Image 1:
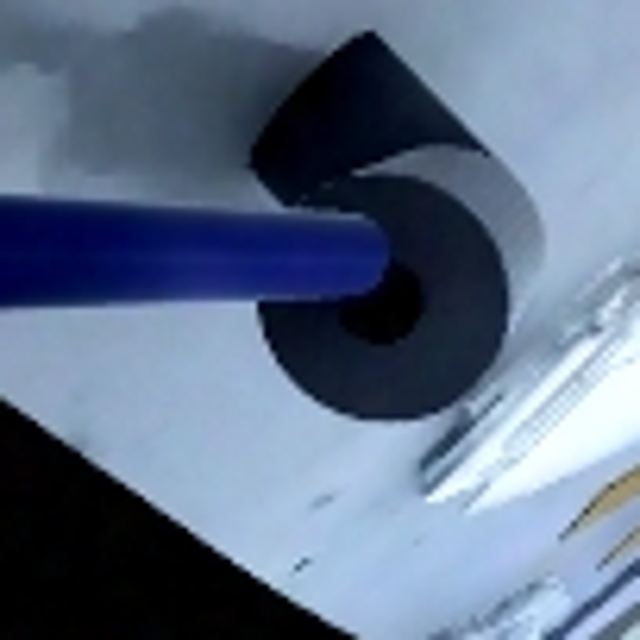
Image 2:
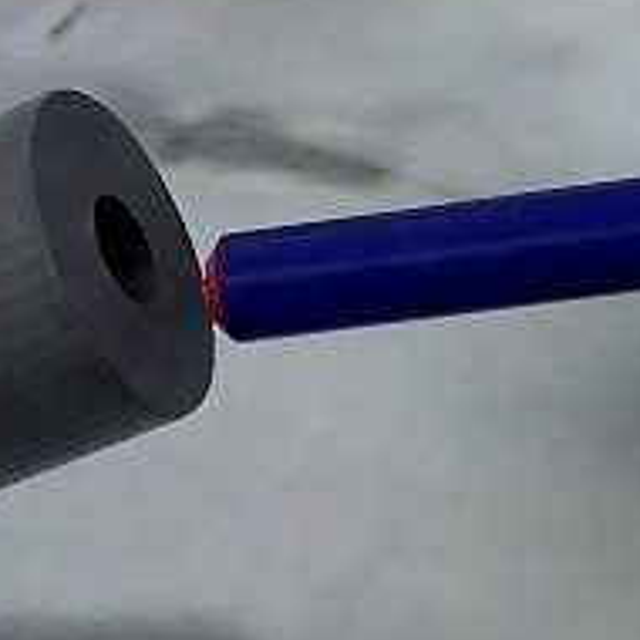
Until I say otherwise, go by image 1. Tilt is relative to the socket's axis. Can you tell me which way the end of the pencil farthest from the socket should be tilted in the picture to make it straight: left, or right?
Right
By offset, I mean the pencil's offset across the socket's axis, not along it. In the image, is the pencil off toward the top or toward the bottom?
Top
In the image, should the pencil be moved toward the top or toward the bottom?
Bottom
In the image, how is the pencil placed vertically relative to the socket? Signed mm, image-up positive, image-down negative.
+5 mm
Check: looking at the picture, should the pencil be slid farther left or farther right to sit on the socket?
Farther right
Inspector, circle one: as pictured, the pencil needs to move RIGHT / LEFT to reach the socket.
Right
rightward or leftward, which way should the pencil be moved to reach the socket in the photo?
rightward
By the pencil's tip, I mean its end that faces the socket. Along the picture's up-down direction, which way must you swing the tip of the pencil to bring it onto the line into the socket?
Upward
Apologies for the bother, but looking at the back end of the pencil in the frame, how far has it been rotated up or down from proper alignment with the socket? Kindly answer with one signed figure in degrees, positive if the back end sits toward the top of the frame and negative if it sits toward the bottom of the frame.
+7°
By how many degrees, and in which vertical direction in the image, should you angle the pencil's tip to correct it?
7° up
